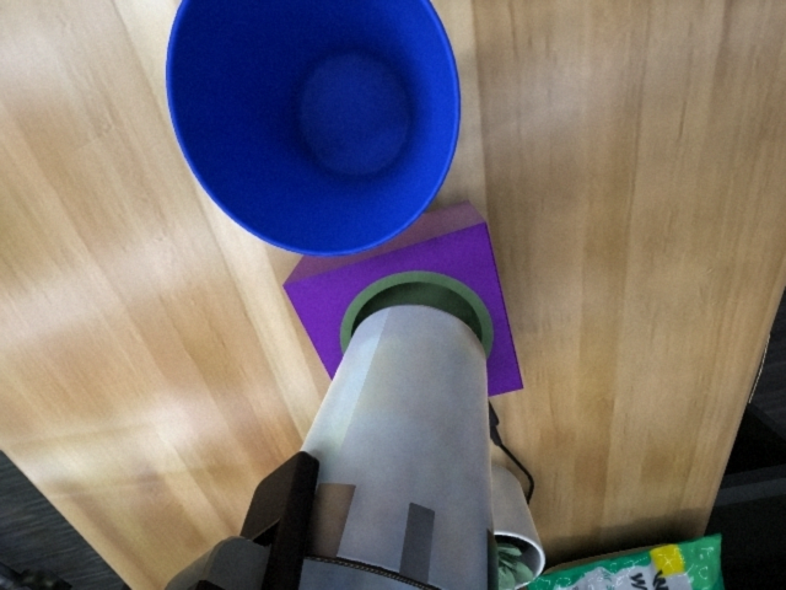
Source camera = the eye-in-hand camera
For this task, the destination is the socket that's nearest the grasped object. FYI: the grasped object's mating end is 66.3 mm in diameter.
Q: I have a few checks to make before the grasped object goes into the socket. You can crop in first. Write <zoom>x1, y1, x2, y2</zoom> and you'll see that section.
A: <zoom>180, 120, 650, 590</zoom>
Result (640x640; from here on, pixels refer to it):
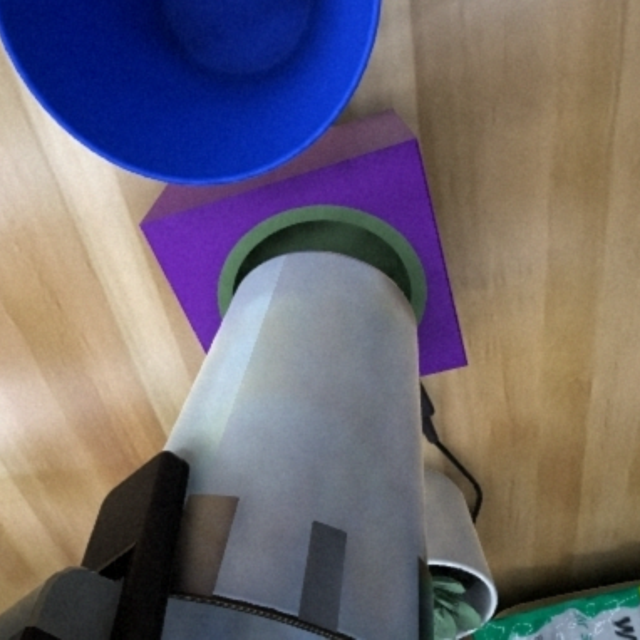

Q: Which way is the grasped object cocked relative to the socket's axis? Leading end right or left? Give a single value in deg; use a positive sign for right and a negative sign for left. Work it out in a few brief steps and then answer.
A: Leading end at [323, 317]
50 mm back along its center line: [298, 445]
If it were straight, that would be at [331, 427]
The difference has a component of 35.7 px left
At about 3.65 px/mm, that's 35.7 / 3.65 = 9.8 mm
Its tail end leans asin(9.8 / 50) = 11° that way, so its leading end points right
Answer: 11

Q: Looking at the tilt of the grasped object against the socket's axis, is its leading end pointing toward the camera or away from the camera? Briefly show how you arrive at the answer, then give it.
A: If it were straight, the grasped object would be seen about 36° from end-on
It's seen about 46° from end-on
Its tail end leans 46 - 36 = 10° away from the camera, so its leading end points toward the camera
Answer: Toward

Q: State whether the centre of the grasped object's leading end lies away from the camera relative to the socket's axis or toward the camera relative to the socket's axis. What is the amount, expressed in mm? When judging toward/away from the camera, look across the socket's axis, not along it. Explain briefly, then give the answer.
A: Leading end at [323, 317], socket at [321, 301]
Gap along the axis ≈ 9.0 mm
Pushed straight in, it lands at [322, 303]
Its miss has a component of 1.9 px away from the camera
Scale that way ≈ 2.23 px/mm
Offset = 1.9 / 2.23 = 0.9 mm
Answer: 0.9 mm away

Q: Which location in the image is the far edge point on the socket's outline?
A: [326, 370]

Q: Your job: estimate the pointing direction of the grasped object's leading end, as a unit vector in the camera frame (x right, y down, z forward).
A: [0.20, -0.59, 0.78]

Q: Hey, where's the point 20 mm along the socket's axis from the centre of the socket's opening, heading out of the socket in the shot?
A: [323, 334]
